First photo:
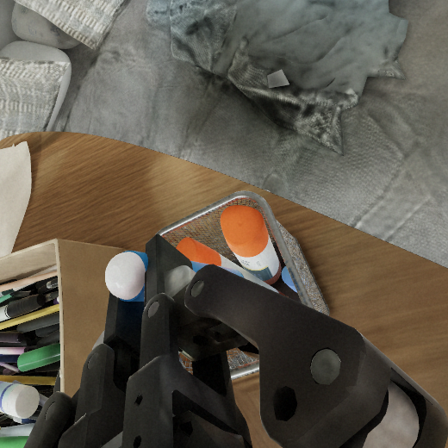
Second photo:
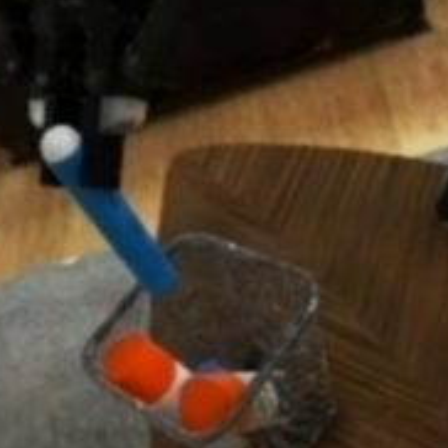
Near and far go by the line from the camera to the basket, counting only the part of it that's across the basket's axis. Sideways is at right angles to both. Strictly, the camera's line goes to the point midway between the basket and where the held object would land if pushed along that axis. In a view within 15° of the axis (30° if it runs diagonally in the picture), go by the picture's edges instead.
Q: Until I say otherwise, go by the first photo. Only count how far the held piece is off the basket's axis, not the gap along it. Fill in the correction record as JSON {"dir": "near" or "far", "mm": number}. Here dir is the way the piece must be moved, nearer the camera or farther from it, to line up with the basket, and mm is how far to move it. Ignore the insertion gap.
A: {"dir": "far", "mm": 17.1}
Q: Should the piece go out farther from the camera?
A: Yes
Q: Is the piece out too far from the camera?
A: No
